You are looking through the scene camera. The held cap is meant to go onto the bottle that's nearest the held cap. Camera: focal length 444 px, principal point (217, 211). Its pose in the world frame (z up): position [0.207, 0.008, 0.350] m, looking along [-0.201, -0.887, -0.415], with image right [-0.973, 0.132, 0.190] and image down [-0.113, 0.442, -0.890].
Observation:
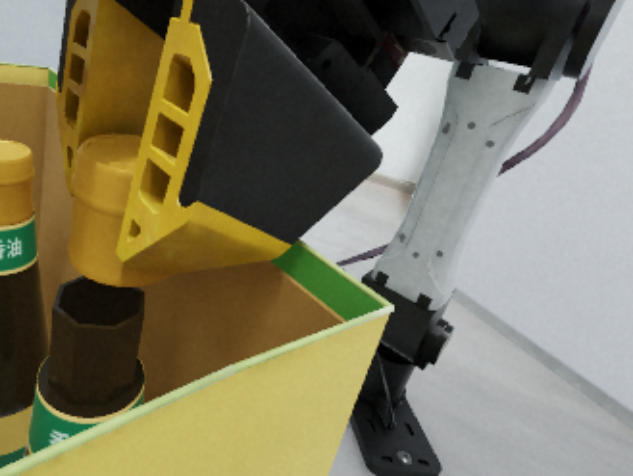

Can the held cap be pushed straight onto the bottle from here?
No. Move the held cap 5 mm to the left and 8 mm nearer to the camera. Then push it straight on.
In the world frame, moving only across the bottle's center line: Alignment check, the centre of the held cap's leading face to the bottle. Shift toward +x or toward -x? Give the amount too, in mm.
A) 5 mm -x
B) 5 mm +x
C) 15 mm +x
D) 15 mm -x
B
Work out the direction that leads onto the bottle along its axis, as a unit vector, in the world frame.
[0.00, 0.00, -1.00]
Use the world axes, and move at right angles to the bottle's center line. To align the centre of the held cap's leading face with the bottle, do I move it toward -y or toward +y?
+y
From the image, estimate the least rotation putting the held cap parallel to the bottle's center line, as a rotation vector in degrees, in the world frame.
[1, 0, 0]
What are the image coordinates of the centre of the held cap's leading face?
(124, 254)
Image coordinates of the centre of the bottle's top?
(101, 299)
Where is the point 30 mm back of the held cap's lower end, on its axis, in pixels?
(135, 164)
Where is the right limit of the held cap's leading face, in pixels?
(177, 258)
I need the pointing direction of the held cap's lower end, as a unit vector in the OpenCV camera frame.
[-0.19, 0.88, 0.43]
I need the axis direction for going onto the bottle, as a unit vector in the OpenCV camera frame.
[-0.19, 0.89, 0.41]
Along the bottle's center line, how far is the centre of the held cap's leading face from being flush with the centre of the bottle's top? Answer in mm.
12 mm
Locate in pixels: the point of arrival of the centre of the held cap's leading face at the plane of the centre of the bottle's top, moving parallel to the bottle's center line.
(120, 285)
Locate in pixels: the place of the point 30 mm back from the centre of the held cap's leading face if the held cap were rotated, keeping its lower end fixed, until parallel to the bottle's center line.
(135, 164)
